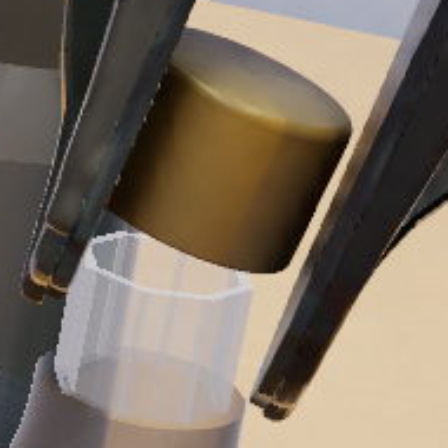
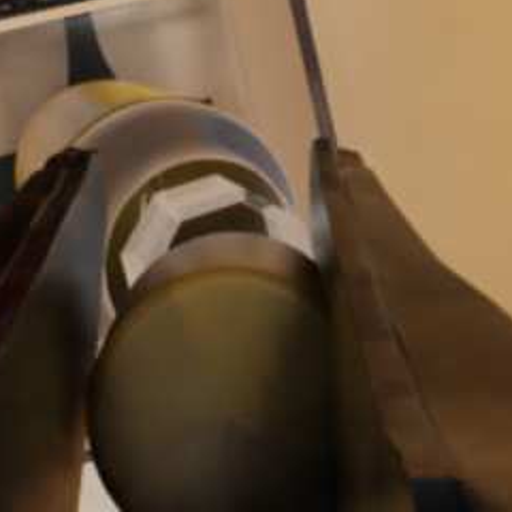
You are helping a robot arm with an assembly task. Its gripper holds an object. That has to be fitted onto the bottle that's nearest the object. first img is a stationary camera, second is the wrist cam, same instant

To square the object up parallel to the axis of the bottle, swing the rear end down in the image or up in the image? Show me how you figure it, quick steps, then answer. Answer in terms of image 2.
Leading end at (233, 357)
10 mm back along its center line: (231, 386)
If it were straight, that would be at (254, 381)
The difference has a component of 4.1 px down in the image
At about 10.33 px/mm, that's 4.1 / 10.33 = 0.4 mm
Its rear end leans asin(0.4 / 10) = 2° that way, so its leading end points up in the image
Final answer: up
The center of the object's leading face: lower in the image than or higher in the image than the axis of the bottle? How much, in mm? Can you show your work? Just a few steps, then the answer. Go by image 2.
Leading end at (233, 357), bottle at (232, 284)
Gap along the axis ≈ 3.8 mm
Pushed straight on, it lands at (226, 349)
Its miss has a component of 64.4 px down in the image
Scale that way ≈ 9.25 px/mm
Offset = 64.4 / 9.25 = 7.0 mm
Final answer: lower, 7.0 mm
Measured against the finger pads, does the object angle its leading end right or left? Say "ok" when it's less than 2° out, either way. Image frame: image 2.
ok
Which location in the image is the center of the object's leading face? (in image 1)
(184, 218)
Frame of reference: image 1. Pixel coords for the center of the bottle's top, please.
(165, 265)
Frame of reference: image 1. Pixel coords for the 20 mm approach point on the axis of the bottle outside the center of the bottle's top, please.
(198, 103)
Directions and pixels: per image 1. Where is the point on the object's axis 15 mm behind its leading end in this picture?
(237, 106)
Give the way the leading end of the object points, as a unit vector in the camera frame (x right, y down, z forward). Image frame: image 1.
[-0.43, 0.86, 0.27]
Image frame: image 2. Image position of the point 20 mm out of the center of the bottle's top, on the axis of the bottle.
(274, 323)
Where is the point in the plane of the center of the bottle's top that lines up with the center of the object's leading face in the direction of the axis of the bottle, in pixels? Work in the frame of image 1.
(177, 248)
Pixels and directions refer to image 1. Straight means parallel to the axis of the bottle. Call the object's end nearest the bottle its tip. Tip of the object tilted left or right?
Left
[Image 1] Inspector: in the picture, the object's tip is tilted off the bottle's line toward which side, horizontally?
Left
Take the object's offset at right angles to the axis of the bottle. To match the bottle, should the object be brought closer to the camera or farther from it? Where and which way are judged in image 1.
Closer
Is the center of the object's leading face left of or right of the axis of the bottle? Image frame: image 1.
right
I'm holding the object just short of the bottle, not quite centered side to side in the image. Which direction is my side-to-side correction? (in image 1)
Leftward.
